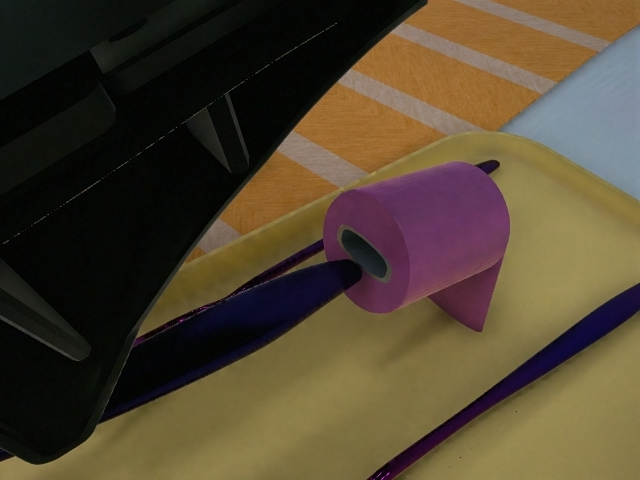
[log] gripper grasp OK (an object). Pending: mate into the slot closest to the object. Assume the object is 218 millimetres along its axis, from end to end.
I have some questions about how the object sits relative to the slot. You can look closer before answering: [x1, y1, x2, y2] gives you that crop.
[200, 150, 460, 410]
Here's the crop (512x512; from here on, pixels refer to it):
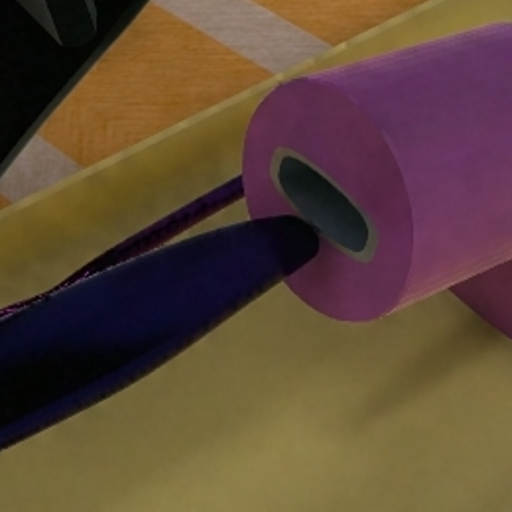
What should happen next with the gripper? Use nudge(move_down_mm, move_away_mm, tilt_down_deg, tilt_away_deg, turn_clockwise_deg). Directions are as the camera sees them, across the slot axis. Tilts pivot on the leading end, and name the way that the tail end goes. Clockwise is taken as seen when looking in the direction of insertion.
nudge(-3.1, -3.6, -5, -8, 0)
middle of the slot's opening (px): (321, 203)
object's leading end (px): (313, 229)
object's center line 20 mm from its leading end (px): (201, 284)
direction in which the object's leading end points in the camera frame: [0.81, -0.36, 0.46]
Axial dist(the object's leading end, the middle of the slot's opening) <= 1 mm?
yes
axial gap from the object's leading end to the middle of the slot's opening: 0 mm
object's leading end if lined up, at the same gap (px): (320, 203)
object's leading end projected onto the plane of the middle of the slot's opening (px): (314, 228)
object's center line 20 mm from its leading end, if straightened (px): (206, 269)
